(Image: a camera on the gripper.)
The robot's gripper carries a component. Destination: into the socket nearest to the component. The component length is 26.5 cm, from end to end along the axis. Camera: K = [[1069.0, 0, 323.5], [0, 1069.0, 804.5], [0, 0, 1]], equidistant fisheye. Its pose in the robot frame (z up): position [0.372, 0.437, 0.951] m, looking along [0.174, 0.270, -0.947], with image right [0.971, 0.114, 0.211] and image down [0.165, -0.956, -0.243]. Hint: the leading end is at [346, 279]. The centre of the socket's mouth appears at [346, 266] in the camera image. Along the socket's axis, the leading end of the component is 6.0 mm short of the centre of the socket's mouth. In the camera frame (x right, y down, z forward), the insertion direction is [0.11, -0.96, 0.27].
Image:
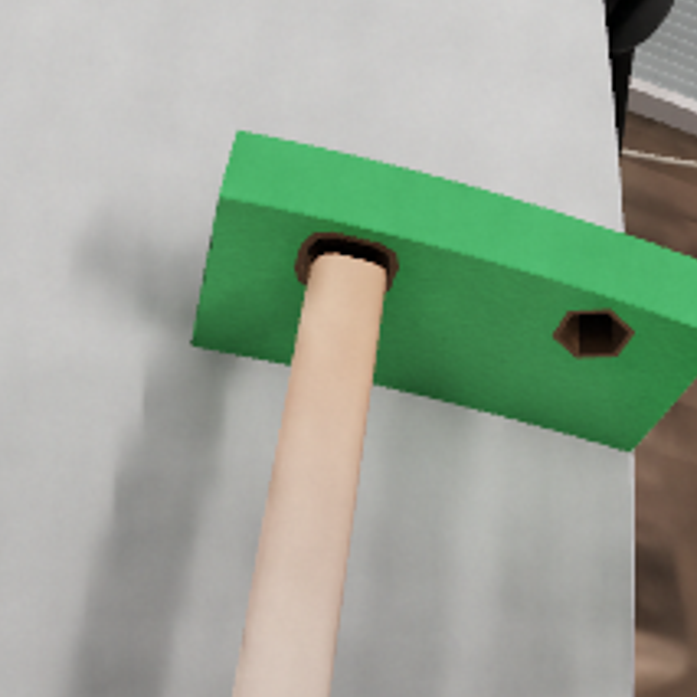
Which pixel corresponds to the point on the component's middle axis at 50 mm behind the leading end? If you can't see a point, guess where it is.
[309, 506]
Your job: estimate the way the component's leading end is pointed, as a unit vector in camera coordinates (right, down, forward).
[0.12, -0.95, 0.29]
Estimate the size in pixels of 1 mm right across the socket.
5.5
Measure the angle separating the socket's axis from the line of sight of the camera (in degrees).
46°
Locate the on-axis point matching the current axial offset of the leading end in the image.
[342, 289]
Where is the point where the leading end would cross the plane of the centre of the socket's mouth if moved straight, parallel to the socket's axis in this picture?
[350, 256]
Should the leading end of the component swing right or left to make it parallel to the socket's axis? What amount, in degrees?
left, 1°
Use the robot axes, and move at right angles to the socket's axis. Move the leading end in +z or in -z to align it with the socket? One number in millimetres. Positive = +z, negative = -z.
-2.9
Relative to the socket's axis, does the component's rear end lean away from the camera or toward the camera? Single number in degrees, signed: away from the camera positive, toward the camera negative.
-1
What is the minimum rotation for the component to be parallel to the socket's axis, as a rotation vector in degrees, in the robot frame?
[1, 0, 1]
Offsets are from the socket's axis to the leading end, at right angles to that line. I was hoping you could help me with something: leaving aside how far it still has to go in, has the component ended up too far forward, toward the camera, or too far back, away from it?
forward
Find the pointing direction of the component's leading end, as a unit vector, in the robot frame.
[0.02, 1.00, -0.02]
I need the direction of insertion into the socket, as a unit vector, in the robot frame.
[0.00, 1.00, 0.00]
